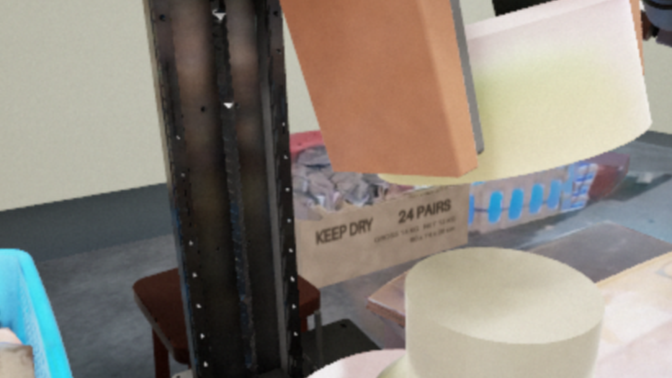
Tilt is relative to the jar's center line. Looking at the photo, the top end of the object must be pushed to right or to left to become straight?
right

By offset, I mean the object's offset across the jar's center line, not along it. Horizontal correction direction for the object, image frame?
right

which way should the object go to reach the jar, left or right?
right

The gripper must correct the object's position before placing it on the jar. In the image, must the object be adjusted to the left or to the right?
To the right

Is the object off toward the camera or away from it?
away

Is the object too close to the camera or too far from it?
Too far
